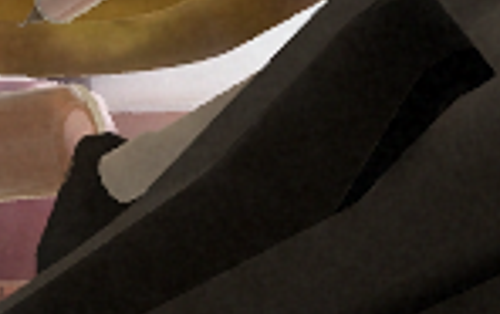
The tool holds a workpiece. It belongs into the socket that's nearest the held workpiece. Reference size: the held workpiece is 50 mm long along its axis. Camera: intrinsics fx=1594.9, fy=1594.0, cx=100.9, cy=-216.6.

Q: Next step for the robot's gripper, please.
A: Swing the workpiece's back end 18.0 degrees toward the bottom of the picture, pivoting on its leading end. Move the workpiece 3.9 mm toward the top of the picture and 0.9 mm away from the viewer. Then guide it straight in.

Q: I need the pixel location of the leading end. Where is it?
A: [113, 180]

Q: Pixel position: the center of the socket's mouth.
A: [78, 138]

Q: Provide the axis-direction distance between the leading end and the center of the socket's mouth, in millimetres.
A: 3.3 mm

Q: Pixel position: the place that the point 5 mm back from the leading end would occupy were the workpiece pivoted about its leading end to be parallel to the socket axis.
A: [166, 171]

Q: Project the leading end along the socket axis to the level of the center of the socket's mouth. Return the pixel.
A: [79, 185]
